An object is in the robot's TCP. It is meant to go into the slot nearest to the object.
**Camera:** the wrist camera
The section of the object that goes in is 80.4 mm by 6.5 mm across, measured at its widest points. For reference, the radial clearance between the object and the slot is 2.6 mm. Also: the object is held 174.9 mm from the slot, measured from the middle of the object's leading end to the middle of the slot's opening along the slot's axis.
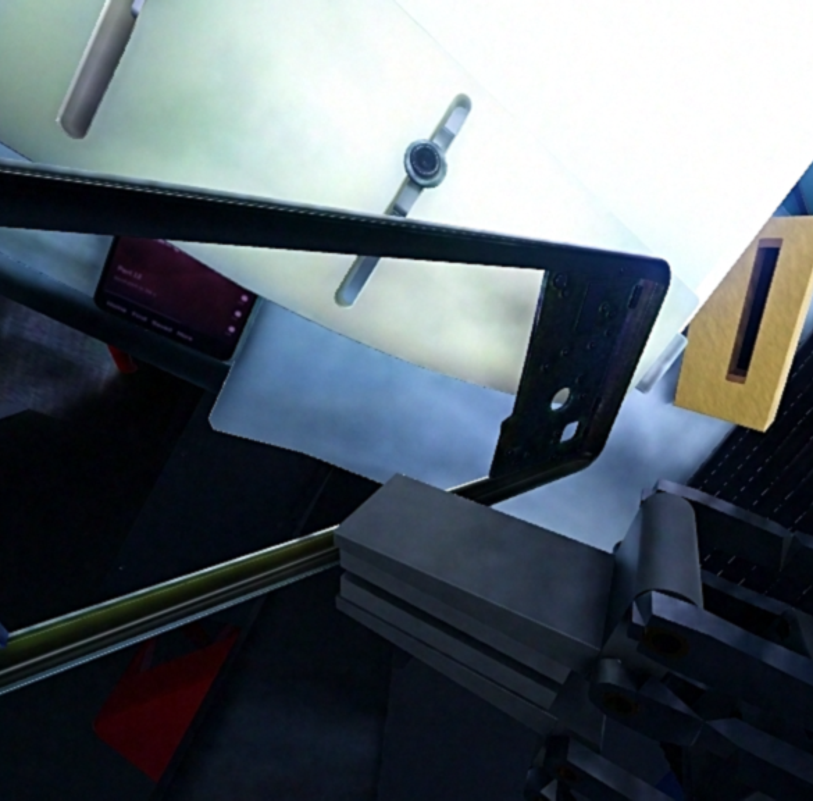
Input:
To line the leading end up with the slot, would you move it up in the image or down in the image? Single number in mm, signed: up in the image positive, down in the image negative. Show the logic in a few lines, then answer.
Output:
Leading end at (626, 373), slot at (751, 315)
Gap along the axis ≈ 174.9 mm
Pushed straight in, it lands at (757, 320)
Its miss has a component of 4.7 px down in the image
Scale that way ≈ 1.54 px/mm
Offset = 4.7 / 1.54 = 3.1 mm
Answer: 3.1

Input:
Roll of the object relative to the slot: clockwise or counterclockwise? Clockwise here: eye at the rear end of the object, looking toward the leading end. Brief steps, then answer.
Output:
Across its leading end, its midline runs from (595, 450) to (665, 274)
Matched to the slot, that would run from (611, 460) to (644, 270)
So it's rolled about 13° clockwise
Answer: Clockwise

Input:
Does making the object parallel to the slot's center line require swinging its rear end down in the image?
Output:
Yes

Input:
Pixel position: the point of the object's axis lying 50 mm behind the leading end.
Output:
(515, 393)

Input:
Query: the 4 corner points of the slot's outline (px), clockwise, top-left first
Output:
(758, 247), (779, 247), (745, 377), (727, 373)

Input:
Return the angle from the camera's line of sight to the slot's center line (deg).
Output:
14 degrees
